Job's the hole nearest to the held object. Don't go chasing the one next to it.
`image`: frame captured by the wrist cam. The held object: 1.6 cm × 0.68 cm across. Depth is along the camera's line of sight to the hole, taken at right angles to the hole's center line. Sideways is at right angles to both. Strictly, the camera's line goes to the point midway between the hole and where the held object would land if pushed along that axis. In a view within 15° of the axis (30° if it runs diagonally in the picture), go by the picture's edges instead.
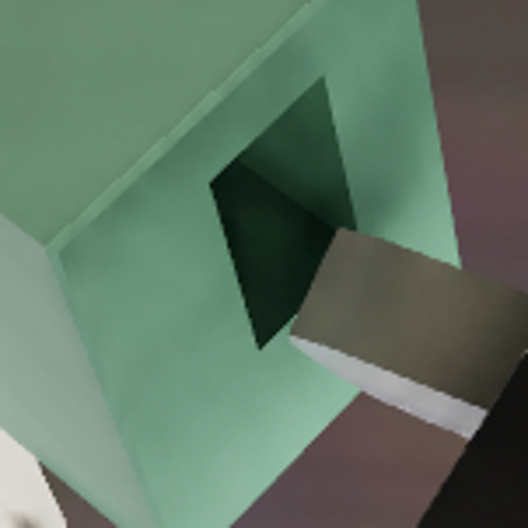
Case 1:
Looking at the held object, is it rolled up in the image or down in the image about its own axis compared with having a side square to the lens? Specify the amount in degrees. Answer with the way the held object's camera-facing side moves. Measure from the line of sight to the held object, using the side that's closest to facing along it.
8 degrees up
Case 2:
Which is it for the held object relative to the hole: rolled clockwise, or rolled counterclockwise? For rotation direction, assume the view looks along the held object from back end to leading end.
Counterclockwise
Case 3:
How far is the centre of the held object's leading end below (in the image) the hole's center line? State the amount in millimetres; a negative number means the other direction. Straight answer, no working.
3
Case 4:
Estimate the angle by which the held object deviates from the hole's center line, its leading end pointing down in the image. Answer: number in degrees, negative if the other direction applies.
13
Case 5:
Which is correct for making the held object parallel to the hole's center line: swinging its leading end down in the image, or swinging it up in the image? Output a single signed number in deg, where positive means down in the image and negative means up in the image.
-13
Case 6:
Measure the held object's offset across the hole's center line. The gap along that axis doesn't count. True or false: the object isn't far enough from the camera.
False
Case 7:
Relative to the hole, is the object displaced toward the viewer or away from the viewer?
Away from the viewer
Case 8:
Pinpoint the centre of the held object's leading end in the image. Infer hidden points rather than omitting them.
(335, 306)
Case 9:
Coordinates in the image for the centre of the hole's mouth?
(290, 217)
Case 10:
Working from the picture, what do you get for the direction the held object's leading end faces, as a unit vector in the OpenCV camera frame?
[-0.85, -0.26, 0.46]
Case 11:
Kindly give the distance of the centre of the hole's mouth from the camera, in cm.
15.0 cm
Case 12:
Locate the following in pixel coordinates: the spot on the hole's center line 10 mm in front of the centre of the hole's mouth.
(417, 309)
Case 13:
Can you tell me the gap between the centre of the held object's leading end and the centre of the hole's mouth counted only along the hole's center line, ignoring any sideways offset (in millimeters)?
3
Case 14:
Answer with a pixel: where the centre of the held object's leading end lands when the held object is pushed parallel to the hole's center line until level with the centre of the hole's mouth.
(301, 281)
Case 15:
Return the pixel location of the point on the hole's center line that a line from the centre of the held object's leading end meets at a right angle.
(325, 243)
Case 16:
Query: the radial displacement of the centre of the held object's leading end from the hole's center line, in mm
7
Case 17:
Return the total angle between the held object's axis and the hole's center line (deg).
13
